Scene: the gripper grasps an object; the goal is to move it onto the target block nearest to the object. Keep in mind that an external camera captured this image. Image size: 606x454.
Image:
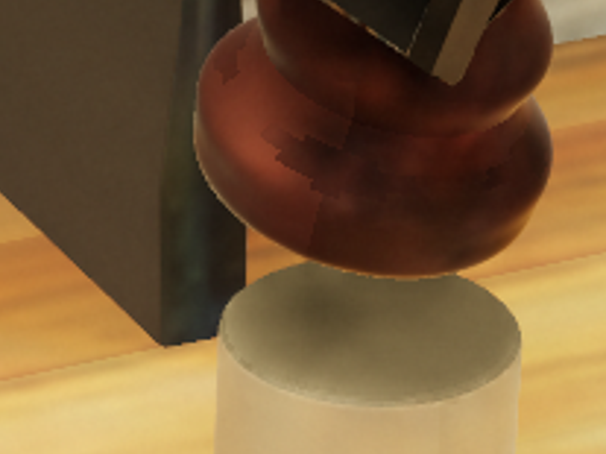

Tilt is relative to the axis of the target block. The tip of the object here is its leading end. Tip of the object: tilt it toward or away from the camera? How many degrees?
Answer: Toward, 7°
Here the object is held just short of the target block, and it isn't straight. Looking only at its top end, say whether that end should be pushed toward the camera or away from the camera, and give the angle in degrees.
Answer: Away from the camera, 7°
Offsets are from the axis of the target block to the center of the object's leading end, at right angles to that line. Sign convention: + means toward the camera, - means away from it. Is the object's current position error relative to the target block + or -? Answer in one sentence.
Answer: The error is -.
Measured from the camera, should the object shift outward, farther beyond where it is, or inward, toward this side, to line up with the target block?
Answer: Inward
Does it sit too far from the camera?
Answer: Yes.
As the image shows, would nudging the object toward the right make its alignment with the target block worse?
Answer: No
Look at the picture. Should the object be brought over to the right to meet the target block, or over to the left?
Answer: right
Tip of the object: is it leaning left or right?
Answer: Left.
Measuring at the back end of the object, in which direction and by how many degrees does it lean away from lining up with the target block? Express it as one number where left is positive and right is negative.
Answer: -11°
